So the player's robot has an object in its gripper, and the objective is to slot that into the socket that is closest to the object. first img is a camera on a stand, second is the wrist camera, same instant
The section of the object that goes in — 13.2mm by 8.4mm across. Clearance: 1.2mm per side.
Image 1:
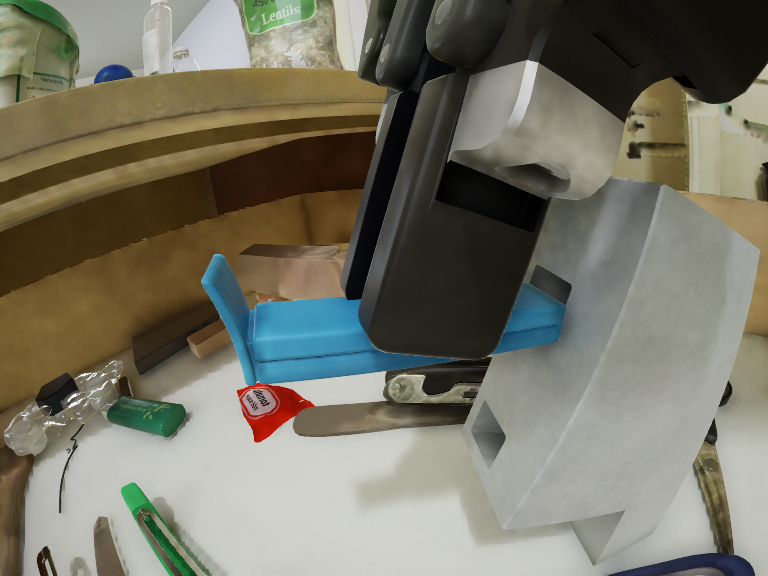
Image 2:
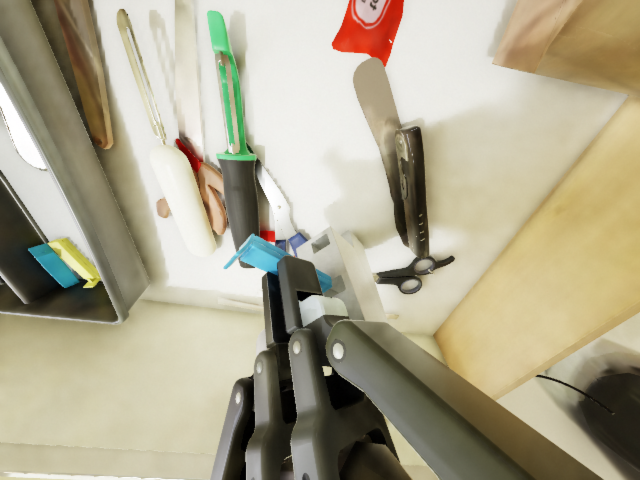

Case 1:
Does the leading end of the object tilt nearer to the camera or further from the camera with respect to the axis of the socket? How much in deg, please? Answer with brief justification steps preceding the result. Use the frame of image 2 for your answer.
Leading end at x=325, y=286
50 mm back along its center line: x=255, y=252
If it were straight, that would be at x=265, y=257
The difference has a component of 14.8 px further from the camera
At about 1.12 px/mm, that's 14.8 / 1.12 = 13.2 mm
Its tail end leans asin(13.2 / 50) = 15° that way, so its leading end points nearer to the camera
=> 15° nearer
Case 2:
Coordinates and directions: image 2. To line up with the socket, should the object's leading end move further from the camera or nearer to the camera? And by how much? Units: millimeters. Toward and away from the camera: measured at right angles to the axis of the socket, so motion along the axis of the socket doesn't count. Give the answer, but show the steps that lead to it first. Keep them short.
Image 2: leading end at x=325, y=286, socket at x=333, y=287
Image 1: leading end at x=543, y=311, socket at x=544, y=297
Let g be the gap along the axis, d the offset away from image 2's camera, and s the offset downward in image 2
s ≈ 2.1 mm
In image 2 it looks 4.9 mm out along the axis: 0.57 g + 0.82 d - 0.01 s = 4.9
In image 1 it looks -0.3 mm out along the axis: 0.82 g - 0.27 d - 0.5 s = -0.3
Solving: g = 2.4 mm, d = 4.4 mm
=> 4.4 mm nearer
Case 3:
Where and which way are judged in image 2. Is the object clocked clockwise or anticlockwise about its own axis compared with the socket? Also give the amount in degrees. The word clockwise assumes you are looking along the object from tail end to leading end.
1° clockwise
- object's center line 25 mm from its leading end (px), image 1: x=432, y=323
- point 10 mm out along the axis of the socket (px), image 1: x=506, y=288
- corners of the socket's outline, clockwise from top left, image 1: x=536, y=263, x=572, y=285, x=553, y=335, x=521, y=306
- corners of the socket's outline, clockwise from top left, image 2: x=321, y=285, x=341, y=274, x=346, y=289, x=325, y=300
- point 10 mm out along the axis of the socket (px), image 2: x=324, y=282
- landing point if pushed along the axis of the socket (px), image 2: x=327, y=287
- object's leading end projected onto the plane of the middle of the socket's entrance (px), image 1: x=552, y=313
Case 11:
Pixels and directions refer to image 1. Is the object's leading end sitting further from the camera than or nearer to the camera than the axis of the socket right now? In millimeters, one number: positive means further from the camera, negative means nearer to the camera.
-3.9
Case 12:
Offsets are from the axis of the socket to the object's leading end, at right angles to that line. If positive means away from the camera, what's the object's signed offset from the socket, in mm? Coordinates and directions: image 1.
-3.9 mm
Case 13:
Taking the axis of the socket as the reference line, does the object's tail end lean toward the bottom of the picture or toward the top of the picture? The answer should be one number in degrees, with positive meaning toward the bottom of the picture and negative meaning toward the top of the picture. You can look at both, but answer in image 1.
14
